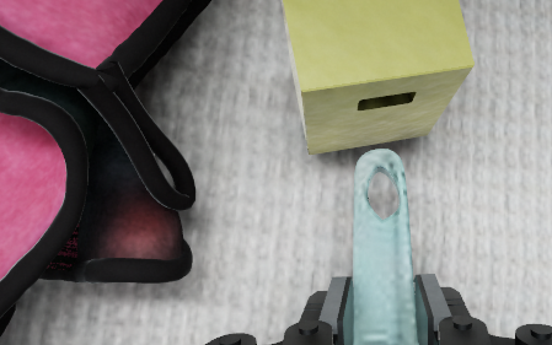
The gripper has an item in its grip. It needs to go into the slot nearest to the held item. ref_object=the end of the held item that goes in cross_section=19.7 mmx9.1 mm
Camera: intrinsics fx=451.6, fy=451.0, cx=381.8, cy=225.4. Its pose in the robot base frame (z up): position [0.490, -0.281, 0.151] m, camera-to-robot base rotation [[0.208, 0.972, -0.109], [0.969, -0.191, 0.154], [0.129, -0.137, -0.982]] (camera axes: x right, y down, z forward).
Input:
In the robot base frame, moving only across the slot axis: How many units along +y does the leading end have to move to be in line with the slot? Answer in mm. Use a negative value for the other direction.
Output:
+3.6
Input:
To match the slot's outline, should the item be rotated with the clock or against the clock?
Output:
with
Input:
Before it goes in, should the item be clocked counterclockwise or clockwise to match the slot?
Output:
clockwise
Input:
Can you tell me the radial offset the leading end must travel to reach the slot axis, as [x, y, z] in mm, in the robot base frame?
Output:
[0.0, 3.6, 13.3]
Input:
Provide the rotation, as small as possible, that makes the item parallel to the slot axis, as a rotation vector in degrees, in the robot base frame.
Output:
[0, 2, 10]
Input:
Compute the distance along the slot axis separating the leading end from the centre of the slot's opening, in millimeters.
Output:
13.7 mm
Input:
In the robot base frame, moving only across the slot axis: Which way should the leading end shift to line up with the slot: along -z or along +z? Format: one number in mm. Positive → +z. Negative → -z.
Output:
+13.3
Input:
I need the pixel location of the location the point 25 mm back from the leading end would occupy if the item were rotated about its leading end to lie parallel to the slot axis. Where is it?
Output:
(393, 215)
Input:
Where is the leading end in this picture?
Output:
(379, 151)
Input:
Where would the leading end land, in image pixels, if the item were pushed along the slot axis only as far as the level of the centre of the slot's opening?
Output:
(372, 117)
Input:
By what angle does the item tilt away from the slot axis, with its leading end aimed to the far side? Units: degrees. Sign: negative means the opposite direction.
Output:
+5
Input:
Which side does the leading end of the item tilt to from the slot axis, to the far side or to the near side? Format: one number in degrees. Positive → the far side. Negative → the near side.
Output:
+5
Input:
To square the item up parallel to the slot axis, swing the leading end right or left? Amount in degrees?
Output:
left, 10°
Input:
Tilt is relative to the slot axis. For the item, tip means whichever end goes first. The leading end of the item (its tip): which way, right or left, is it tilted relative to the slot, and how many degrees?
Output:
Right, 10°
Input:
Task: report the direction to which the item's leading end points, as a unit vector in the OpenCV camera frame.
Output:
[-0.04, -0.98, 0.18]
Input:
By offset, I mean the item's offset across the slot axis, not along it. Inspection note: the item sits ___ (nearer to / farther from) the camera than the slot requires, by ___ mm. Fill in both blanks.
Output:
Farther from, 12.3 mm
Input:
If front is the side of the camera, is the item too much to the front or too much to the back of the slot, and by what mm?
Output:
Too much to the back, 12.3 mm.
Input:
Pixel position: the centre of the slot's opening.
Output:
(386, 101)
